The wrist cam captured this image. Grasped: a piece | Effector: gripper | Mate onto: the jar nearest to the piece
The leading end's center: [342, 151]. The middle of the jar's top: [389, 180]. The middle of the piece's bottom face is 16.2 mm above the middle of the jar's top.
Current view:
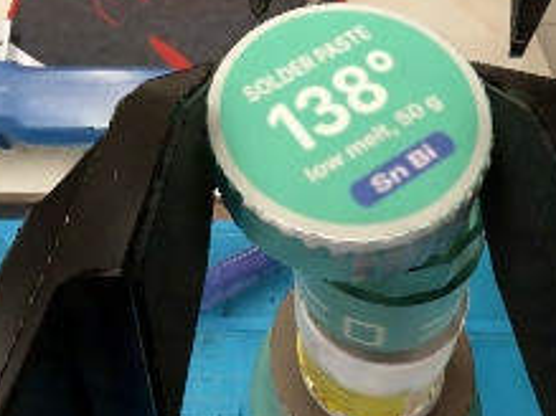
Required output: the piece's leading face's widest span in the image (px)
267

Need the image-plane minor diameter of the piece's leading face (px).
230

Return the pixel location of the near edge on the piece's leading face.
[323, 280]

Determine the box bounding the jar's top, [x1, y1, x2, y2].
[292, 104, 488, 274]

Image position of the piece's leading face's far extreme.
[356, 51]

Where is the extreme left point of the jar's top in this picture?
[293, 165]

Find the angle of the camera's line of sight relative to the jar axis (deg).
33

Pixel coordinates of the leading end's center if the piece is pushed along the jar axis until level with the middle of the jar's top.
[338, 209]

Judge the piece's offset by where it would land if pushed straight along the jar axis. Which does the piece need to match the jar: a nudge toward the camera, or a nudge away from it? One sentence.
It needs a nudge away from the camera.

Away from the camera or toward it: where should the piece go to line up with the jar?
Away from it

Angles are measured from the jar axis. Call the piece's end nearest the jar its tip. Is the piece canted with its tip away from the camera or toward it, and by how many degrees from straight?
Tip away from the camera, 5°

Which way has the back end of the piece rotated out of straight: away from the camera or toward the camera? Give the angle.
Toward the camera, 5°

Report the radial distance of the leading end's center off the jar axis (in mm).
10
